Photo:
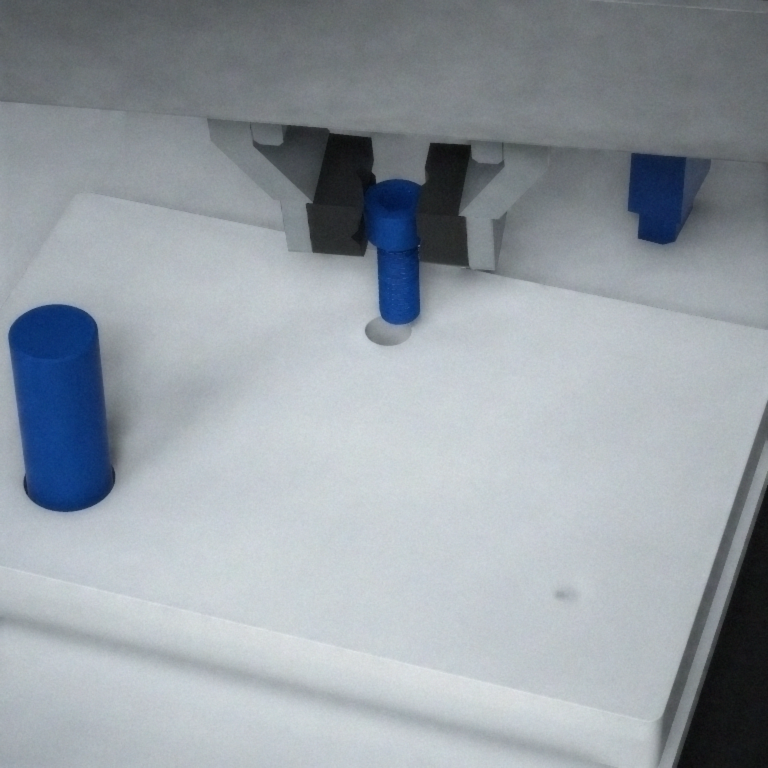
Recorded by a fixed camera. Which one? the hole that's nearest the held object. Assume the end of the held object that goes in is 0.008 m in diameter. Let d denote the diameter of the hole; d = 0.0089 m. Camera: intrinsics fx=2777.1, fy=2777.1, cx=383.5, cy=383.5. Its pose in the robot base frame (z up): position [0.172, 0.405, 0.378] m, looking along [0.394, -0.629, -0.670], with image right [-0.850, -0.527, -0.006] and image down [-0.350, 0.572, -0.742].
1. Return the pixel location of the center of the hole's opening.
(388, 329)

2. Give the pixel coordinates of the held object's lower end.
(399, 311)

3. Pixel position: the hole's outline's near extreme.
(388, 345)

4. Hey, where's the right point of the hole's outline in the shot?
(411, 329)

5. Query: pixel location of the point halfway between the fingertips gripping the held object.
(399, 238)

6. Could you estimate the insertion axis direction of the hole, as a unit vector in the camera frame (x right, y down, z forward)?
[0.01, 0.74, 0.67]

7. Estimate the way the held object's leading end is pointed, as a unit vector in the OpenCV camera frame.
[0.03, 0.74, 0.67]

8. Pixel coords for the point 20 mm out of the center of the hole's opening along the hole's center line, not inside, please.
(387, 251)

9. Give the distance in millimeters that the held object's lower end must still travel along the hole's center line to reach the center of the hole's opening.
3 mm

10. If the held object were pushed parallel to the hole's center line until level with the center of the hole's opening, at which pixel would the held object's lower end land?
(399, 321)

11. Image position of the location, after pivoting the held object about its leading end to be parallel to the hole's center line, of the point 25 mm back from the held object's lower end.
(399, 211)

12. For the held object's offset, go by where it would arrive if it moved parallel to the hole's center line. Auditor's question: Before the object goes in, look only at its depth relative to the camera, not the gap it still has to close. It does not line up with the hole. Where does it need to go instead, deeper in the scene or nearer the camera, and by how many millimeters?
Nearer the camera, 2 mm

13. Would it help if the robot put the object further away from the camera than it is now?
No

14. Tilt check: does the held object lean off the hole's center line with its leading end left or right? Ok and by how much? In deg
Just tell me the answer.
Right, 1°

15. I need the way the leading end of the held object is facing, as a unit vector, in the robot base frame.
[-0.02, -0.02, -1.00]

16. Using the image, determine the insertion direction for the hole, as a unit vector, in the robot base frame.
[0.00, 0.00, -1.00]

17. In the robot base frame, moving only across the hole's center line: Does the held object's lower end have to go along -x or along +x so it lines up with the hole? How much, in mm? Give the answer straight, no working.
+x, 1 mm

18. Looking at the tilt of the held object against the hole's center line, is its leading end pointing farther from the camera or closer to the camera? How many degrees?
0°
